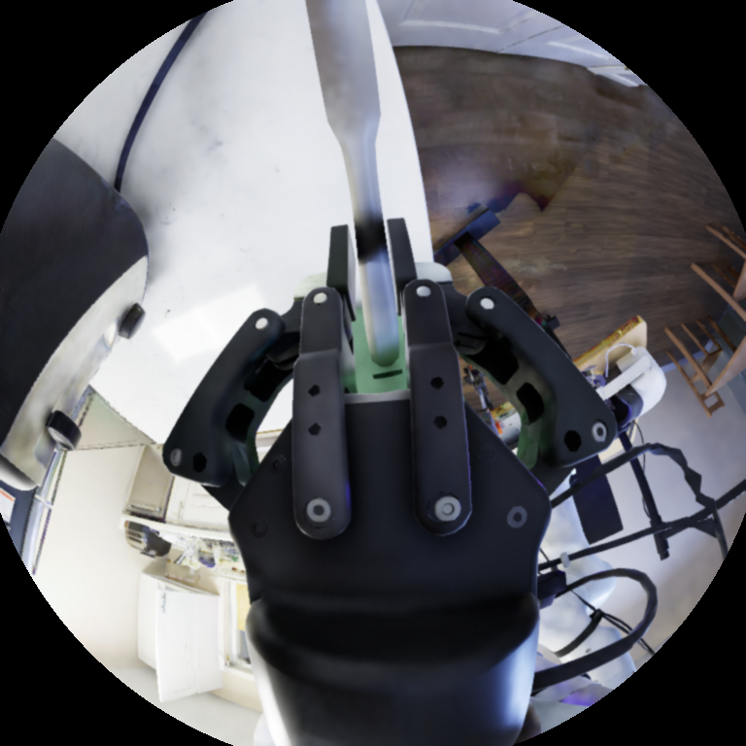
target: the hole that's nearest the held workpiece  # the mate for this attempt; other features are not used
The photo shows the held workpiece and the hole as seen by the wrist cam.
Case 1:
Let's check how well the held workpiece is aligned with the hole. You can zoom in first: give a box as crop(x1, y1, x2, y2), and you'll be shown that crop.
crop(310, 290, 450, 430)
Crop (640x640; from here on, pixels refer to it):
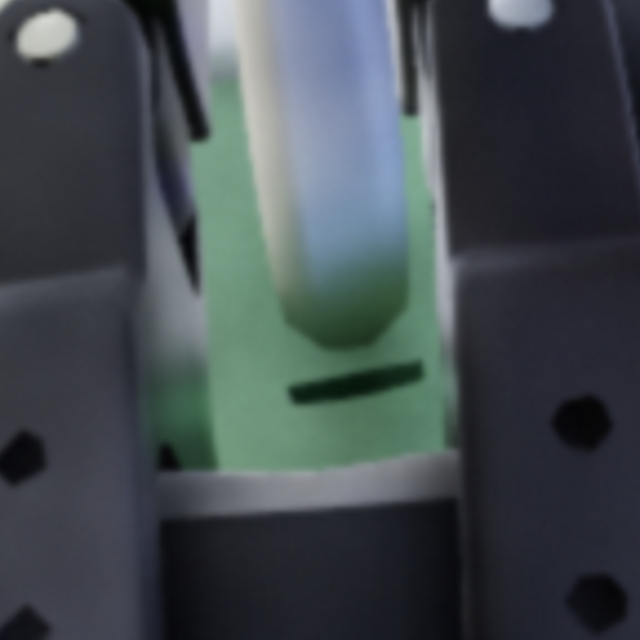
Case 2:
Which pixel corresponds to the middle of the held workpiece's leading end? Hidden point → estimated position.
[348, 343]
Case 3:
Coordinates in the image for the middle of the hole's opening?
[355, 385]
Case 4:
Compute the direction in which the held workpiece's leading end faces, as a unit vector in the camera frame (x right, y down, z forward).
[0.11, 0.66, 0.74]
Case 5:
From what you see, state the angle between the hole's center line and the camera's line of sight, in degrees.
42°
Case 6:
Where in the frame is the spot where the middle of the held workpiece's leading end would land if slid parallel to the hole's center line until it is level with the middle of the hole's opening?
[351, 354]
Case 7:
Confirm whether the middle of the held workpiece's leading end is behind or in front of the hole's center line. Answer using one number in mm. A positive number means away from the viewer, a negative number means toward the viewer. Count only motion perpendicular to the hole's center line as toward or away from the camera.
+5
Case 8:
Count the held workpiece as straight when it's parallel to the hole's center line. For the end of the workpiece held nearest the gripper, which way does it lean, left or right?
right
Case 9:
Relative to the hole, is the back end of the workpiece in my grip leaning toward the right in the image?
Yes
